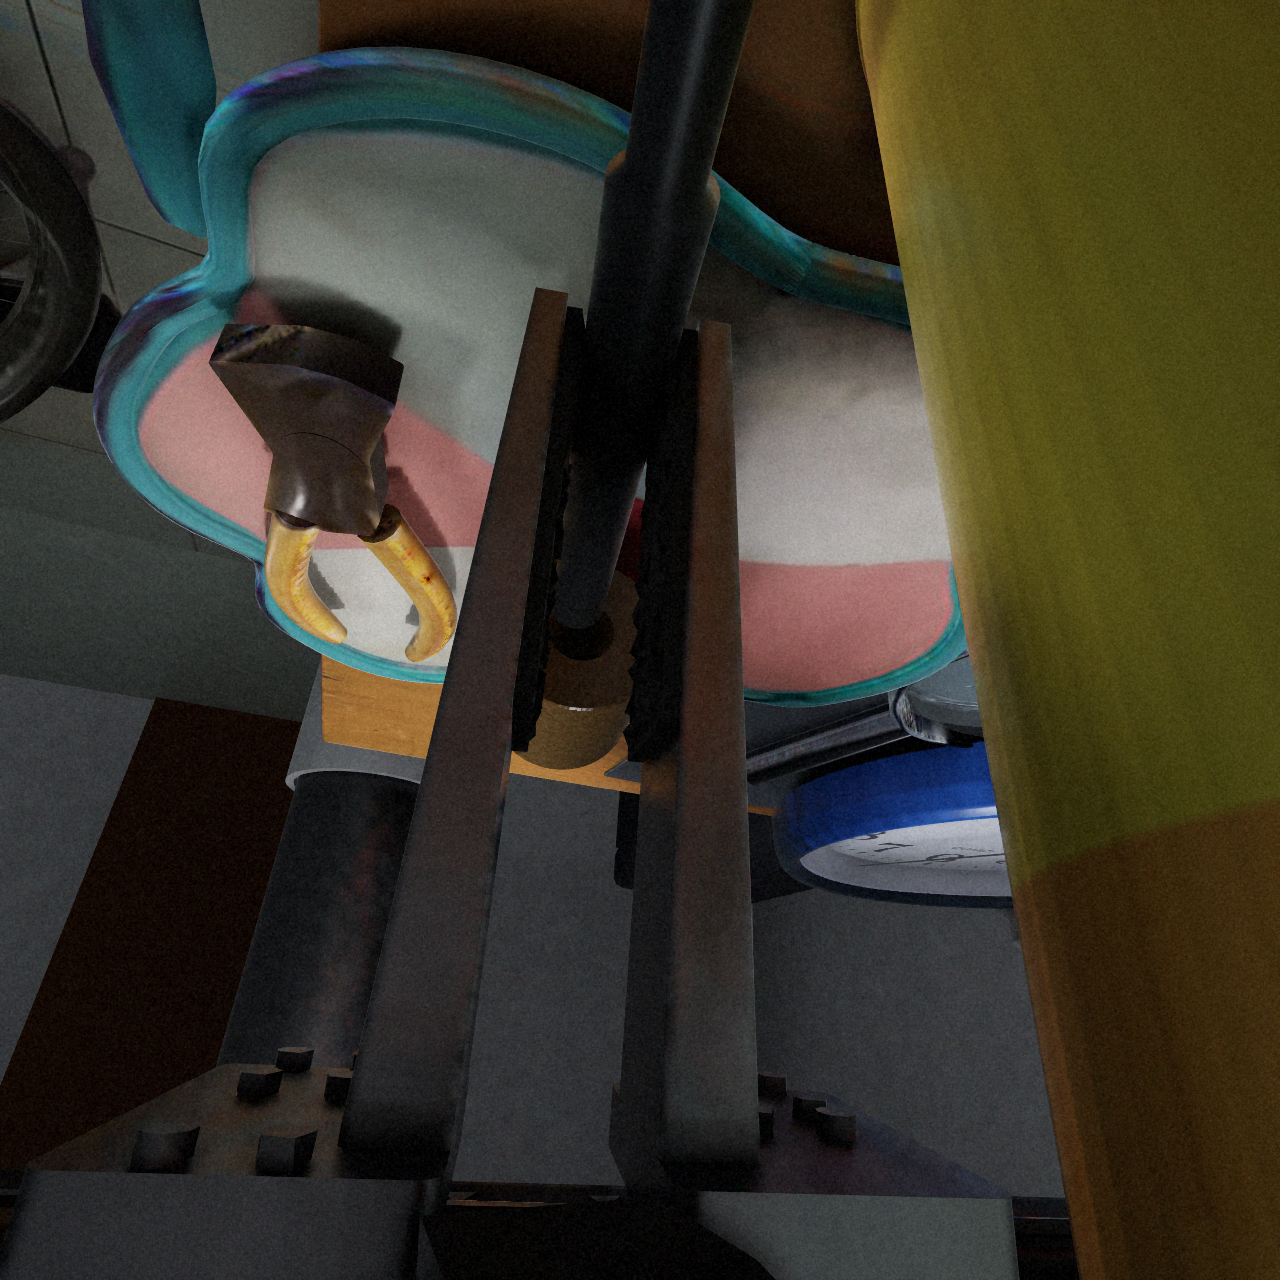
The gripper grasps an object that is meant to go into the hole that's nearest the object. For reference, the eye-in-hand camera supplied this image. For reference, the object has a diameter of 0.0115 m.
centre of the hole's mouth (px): (581,630)
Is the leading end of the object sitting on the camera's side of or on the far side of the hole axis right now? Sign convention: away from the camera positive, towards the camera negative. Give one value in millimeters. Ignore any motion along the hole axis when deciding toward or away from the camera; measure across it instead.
1.5
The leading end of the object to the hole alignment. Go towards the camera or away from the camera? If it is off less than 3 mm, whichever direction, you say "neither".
neither
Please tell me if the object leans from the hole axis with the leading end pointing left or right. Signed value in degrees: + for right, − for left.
1
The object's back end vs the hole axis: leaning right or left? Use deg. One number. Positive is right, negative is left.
-1
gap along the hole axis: 7.7 mm
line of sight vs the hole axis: 29°
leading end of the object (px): (576,605)
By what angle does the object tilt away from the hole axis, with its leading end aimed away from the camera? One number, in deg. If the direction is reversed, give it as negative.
5
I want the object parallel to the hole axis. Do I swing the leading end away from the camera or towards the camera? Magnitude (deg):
towards, 5°
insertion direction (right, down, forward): [-0.20, 0.45, 0.87]
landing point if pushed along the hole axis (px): (572,622)
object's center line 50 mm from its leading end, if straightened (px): (615,451)
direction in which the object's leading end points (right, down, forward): [-0.17, 0.38, 0.91]
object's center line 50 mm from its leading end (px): (604,471)
